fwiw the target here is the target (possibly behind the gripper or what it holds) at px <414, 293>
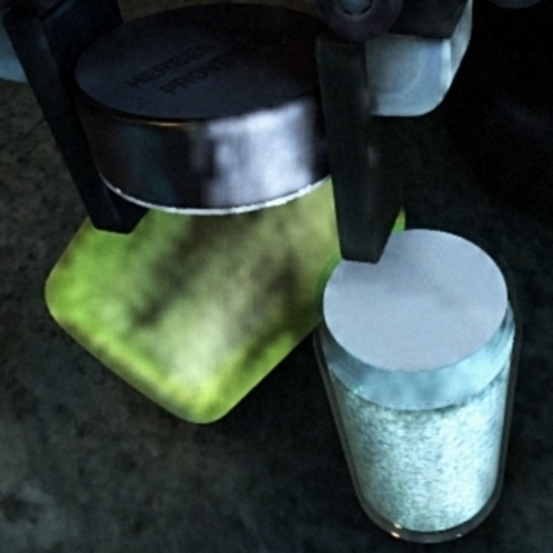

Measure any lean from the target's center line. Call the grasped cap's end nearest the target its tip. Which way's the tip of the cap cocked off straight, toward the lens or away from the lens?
Toward
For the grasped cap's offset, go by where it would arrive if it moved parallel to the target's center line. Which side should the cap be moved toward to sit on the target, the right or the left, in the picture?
right
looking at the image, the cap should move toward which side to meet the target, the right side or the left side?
the right side
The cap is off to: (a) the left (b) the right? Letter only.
a
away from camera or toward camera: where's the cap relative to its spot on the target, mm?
away from camera, 18.9 mm
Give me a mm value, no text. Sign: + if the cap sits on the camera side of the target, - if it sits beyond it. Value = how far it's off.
-18.9
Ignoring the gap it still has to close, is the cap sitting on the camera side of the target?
No
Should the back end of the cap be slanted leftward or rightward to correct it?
It should be slanted leftward.
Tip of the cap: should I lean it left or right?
Right.
